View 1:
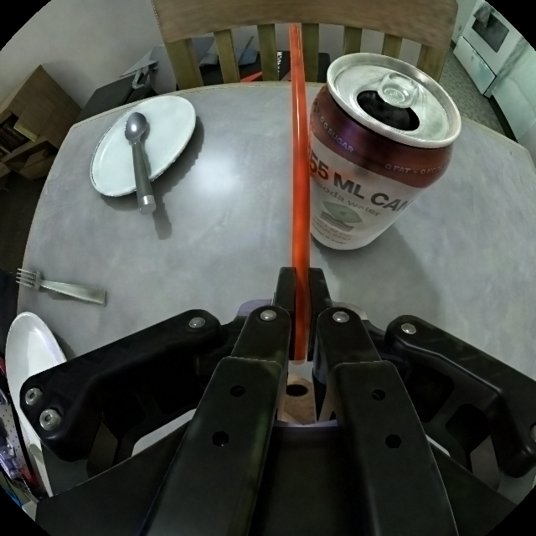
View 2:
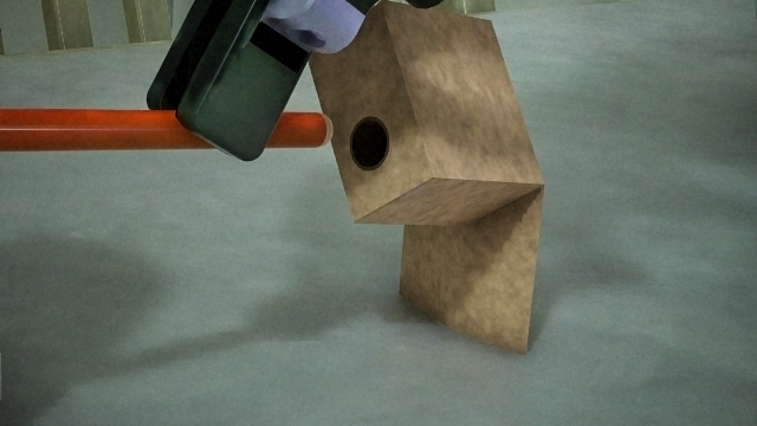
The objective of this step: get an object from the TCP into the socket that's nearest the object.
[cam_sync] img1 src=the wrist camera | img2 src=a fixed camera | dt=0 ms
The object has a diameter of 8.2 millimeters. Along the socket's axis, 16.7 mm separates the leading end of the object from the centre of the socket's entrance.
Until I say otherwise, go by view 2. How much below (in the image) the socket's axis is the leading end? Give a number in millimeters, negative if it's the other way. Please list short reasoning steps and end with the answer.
Leading end at (322, 130), socket at (369, 143)
Gap along the axis ≈ 16.7 mm
Pushed straight in, it lands at (372, 134)
Its miss has a component of 9.3 px up in the image
Scale that way ≈ 4.18 px/mm
Offset = 9.3 / 4.18 = 2.2 mm
Answer: -2.2

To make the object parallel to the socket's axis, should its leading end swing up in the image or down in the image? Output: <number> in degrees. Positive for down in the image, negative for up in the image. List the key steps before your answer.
Leading end at (322, 130)
50 mm back along its center line: (145, 130)
If it were straight, that would be at (149, 114)
The difference has a component of 16.1 px down in the image
At about 4.88 px/mm, that's 16.1 / 4.88 = 3.3 mm
Its tail end leans asin(3.3 / 50) = 4° that way, so its leading end points up in the image
Answer: 4

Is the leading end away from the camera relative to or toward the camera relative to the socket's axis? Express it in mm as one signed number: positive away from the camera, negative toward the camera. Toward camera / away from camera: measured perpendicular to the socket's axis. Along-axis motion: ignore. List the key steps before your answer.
View 2: leading end at (322, 130), socket at (369, 143)
View 1: leading end at (296, 362), socket at (295, 390)
Let g be the gap along the axis, d the offset away from view 2's camera, and s the offset downward in view 2
s ≈ -2.2 mm
In view 2 it looks 11.0 mm out along the axis: 0.69 g + 0.73 d = 11.0
In view 1 it looks -0.2 mm across the axis (right is positive): 0.98 d - 0.2 s = -0.2
Solving: g = 16.6 mm, d = -0.7 mm
Answer: -0.7

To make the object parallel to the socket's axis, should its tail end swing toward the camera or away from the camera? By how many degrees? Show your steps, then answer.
If it were straight, the object would be seen about 45° from end-on
It's seen about 47° from end-on
Its tail end leans 47 - 45 = 2° away from the camera, so its leading end points toward the camera
Answer: Toward, 2°
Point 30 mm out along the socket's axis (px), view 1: (298, 334)
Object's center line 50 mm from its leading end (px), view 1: (301, 256)
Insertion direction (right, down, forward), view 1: [-0.01, 1.00, 0.02]
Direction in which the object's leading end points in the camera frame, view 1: [-0.03, 1.00, -0.04]
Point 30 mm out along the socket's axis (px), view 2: (277, 136)
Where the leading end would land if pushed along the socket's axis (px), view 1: (295, 392)

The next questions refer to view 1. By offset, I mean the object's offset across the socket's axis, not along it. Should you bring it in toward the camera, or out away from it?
Out away from it
